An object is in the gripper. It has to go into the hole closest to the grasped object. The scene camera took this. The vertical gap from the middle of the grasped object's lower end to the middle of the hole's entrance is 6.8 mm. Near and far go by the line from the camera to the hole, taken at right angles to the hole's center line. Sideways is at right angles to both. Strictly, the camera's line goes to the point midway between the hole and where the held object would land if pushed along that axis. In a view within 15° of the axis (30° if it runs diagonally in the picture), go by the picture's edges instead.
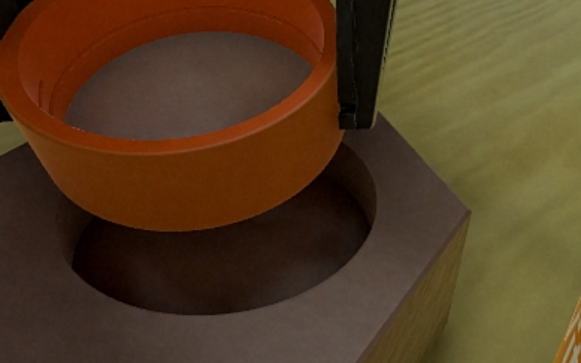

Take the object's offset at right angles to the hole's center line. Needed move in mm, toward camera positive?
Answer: 13.2 mm
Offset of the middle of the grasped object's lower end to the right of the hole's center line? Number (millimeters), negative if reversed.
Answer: -2.3
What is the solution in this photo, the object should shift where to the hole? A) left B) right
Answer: B
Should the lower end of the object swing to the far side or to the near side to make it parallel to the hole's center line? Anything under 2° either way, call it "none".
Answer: Near side
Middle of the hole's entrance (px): [228, 195]
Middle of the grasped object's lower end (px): [205, 120]
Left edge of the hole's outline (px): [55, 215]
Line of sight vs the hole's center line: 48.3°
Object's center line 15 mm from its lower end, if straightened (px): [195, 45]
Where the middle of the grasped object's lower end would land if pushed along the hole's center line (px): [208, 150]
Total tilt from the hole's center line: 10.9°
